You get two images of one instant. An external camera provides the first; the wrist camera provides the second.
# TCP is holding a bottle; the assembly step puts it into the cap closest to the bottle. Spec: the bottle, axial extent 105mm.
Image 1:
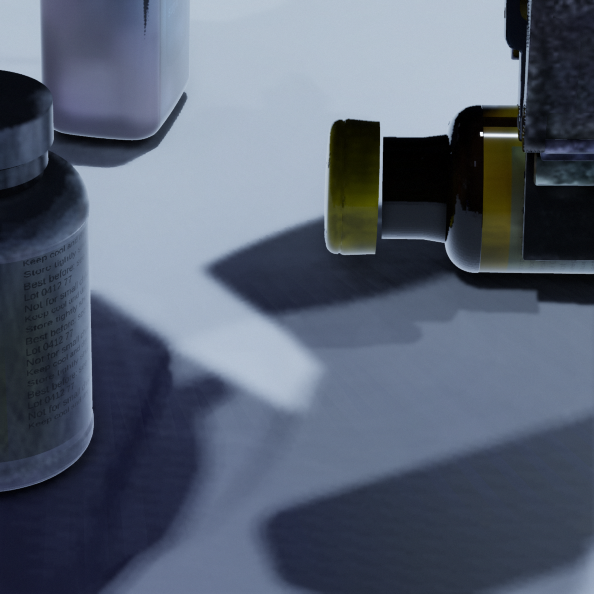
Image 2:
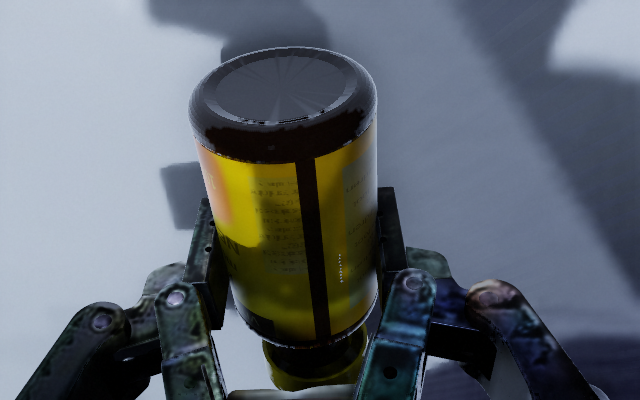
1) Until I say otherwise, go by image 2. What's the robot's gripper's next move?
It's lined up and straight, so guide it straight in.
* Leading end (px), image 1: (382, 187)
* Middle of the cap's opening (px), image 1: (377, 187)
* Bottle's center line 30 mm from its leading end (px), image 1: (483, 188)
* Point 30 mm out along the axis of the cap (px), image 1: (477, 190)
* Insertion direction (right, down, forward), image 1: [-1.00, -0.03, 0.01]
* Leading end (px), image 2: (311, 333)
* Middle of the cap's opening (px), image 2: (314, 336)
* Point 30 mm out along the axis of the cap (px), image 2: (306, 280)
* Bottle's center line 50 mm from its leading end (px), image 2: (299, 236)
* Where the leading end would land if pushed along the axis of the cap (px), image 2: (312, 336)
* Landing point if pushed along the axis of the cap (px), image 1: (377, 187)
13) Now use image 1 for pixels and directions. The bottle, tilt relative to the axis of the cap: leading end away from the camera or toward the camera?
Away
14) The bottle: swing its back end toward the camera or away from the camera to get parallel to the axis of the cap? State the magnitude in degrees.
Away, 2 degrees
